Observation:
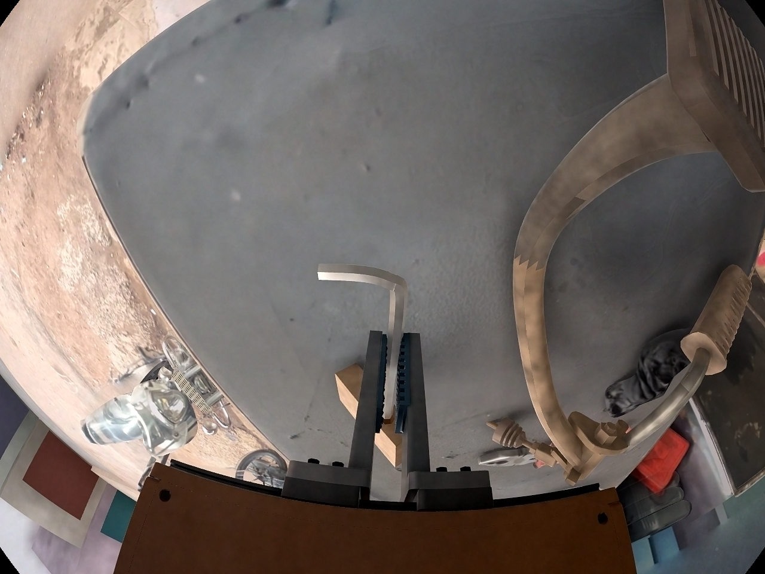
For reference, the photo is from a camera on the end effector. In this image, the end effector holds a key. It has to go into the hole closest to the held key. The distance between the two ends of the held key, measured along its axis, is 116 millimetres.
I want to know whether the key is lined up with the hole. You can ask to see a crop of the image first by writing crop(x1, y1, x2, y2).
crop(330, 360, 430, 460)
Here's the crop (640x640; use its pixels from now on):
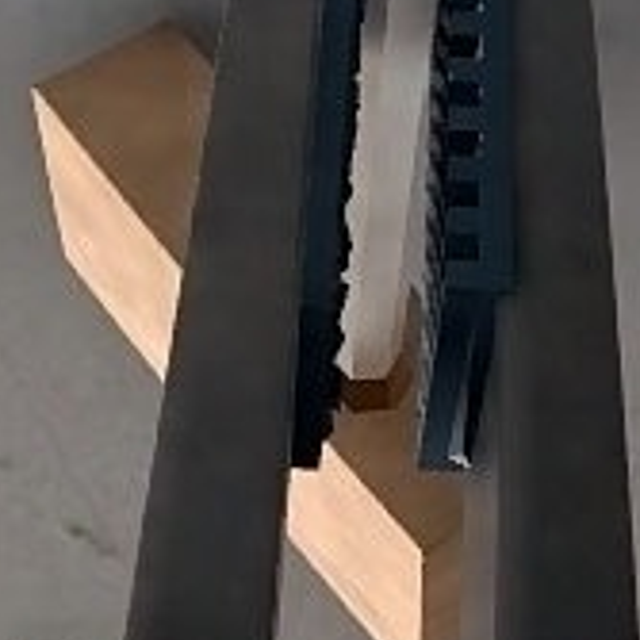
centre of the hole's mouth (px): (370, 378)
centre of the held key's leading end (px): (365, 351)
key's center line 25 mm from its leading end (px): (377, 224)
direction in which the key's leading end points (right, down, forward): [-0.03, 0.78, 0.63]
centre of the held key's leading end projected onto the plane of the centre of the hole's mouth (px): (366, 381)

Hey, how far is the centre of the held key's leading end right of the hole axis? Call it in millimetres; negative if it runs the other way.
0

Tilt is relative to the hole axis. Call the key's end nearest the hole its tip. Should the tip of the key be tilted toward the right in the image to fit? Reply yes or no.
yes

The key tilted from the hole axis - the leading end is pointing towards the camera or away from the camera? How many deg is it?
4° away
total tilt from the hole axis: 5°
